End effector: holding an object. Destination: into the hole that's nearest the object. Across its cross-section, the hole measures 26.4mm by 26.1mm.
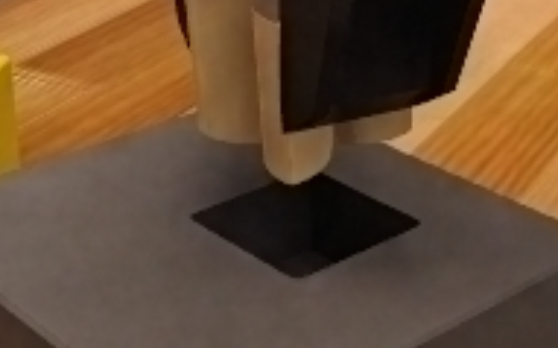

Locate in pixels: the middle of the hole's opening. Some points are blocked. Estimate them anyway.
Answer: (304, 219)
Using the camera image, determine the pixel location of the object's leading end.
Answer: (304, 129)
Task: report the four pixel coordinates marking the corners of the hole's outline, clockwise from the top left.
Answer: (185, 216), (311, 168), (425, 223), (296, 281)
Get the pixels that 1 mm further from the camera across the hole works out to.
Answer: 3.0
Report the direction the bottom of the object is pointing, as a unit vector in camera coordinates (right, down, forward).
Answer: [0.06, 0.90, 0.43]
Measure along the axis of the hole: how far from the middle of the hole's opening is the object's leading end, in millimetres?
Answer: 13.6 mm
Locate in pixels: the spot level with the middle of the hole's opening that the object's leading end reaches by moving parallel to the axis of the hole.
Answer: (303, 209)
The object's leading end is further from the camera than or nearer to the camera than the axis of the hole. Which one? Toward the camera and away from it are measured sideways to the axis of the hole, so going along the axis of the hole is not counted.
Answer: further
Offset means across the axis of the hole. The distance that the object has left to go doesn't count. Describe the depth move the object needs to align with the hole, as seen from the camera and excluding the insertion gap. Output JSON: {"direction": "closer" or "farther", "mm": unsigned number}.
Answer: {"direction": "closer", "mm": 3.5}
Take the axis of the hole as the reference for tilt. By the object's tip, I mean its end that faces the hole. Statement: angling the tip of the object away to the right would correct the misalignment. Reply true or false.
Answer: false
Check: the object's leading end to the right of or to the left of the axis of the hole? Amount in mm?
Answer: left, 0.1 mm
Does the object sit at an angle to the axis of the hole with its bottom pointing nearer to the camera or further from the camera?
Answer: further
